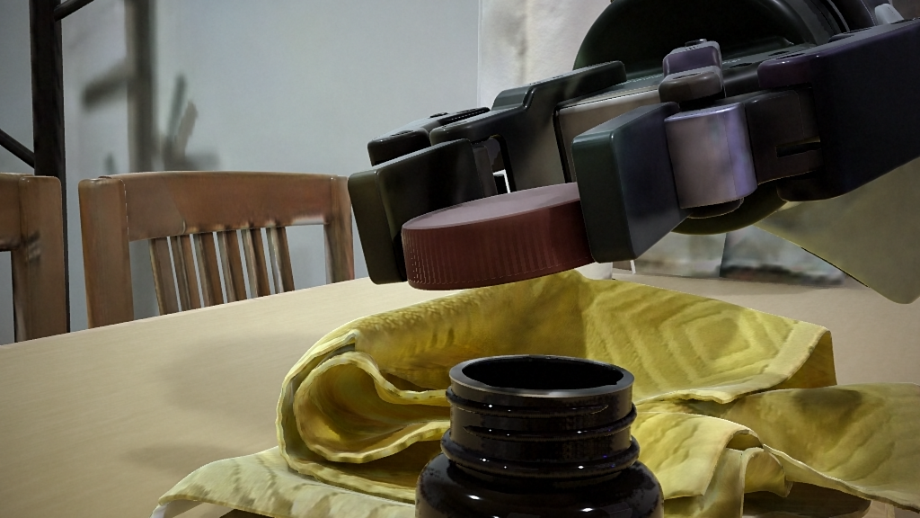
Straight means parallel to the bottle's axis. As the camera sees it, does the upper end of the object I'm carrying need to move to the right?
Yes

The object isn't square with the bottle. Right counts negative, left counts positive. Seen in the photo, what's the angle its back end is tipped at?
12°

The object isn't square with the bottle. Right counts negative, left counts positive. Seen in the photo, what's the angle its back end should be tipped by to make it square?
-12°

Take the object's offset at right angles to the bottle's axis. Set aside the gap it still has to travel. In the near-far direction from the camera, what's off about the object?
It's too near the camera.

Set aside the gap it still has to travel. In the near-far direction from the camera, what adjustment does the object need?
Move it farther from the camera.

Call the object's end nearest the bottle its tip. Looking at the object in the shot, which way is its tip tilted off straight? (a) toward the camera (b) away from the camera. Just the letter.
b

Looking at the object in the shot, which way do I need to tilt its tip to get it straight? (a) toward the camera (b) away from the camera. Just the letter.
a

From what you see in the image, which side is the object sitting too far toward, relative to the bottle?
The left

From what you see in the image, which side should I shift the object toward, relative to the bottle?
The right
